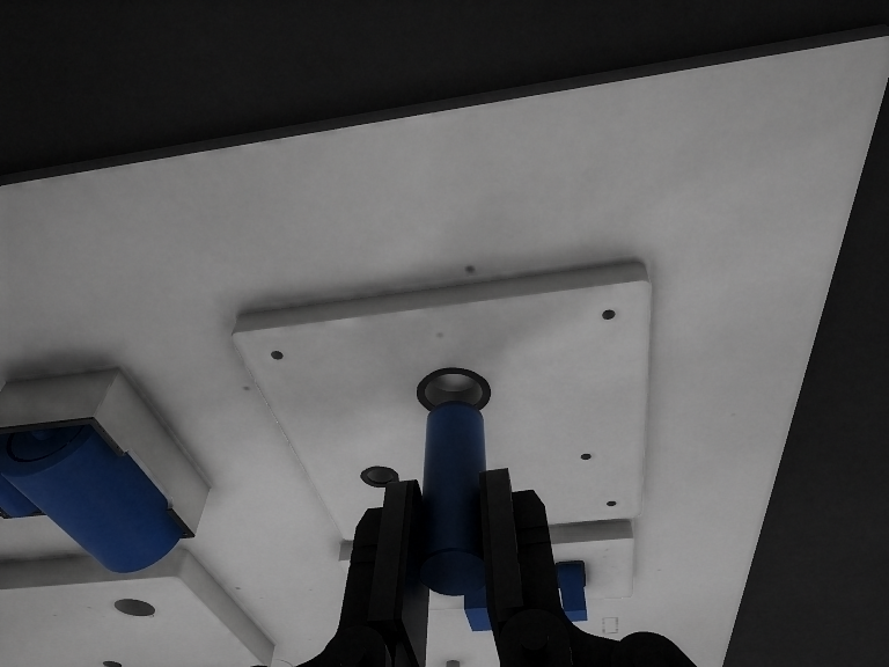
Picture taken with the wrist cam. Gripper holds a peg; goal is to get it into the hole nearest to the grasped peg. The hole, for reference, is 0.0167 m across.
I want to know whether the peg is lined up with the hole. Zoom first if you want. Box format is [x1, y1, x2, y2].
[240, 250, 610, 620]
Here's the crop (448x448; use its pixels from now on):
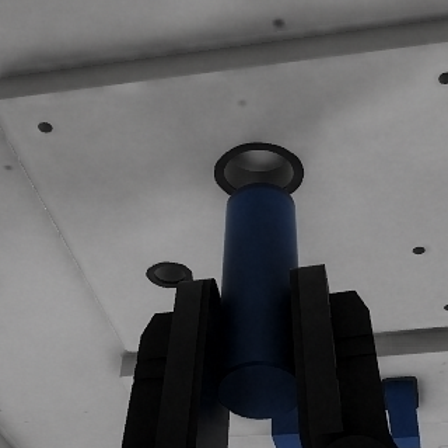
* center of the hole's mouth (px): [258, 173]
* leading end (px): [260, 208]
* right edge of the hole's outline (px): [293, 174]
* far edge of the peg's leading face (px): [260, 234]
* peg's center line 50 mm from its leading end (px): [258, 392]
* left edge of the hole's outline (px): [223, 173]
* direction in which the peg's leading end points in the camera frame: [0.02, -0.54, 0.84]
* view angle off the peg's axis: 40°
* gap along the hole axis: 10.9 mm
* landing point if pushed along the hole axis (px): [260, 172]
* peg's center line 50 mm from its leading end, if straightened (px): [260, 420]
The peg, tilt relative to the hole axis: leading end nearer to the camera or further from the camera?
further
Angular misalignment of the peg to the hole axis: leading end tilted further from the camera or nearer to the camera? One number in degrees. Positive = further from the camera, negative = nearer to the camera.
11
